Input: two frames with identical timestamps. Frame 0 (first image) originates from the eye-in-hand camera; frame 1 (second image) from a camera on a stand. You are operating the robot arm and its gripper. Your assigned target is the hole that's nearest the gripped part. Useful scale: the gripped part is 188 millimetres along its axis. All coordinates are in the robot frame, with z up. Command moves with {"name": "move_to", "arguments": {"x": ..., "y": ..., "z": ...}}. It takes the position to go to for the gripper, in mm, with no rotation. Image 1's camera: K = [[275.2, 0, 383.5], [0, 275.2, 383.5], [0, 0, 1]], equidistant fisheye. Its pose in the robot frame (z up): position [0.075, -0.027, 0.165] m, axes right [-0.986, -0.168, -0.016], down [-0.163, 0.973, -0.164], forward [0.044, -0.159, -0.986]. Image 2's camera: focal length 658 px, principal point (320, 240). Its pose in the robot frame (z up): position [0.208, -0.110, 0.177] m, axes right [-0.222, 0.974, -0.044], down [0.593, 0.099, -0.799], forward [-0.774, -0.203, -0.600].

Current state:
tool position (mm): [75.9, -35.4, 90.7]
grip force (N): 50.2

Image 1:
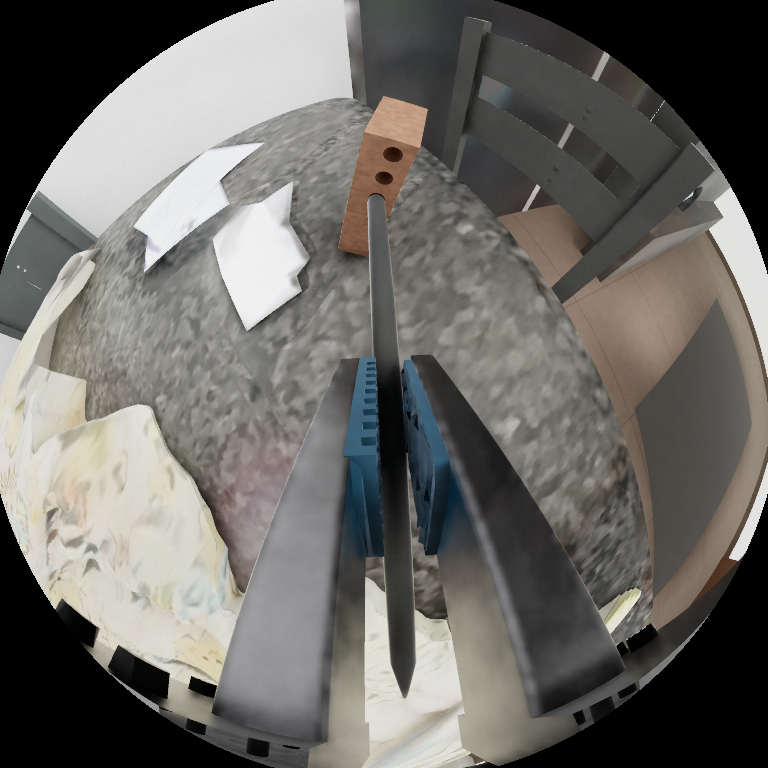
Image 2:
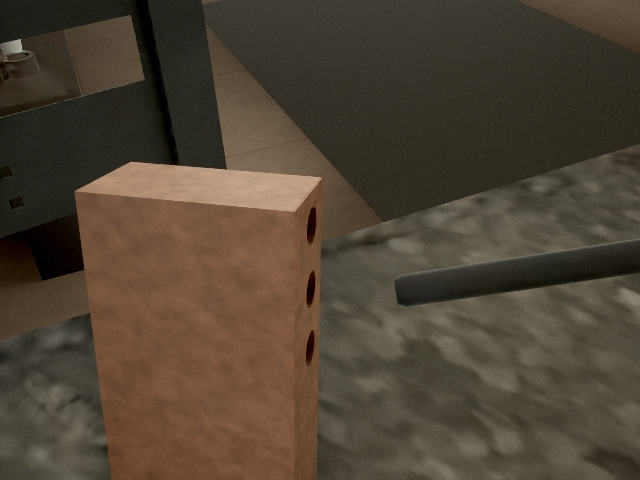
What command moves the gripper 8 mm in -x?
{"name": "move_to", "arguments": {"x": 67.9, "y": -35.4, "z": 90.7}}
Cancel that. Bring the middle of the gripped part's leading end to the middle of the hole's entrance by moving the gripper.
{"name": "move_to", "arguments": {"x": 75.7, "y": -55.4, "z": 88.3}}
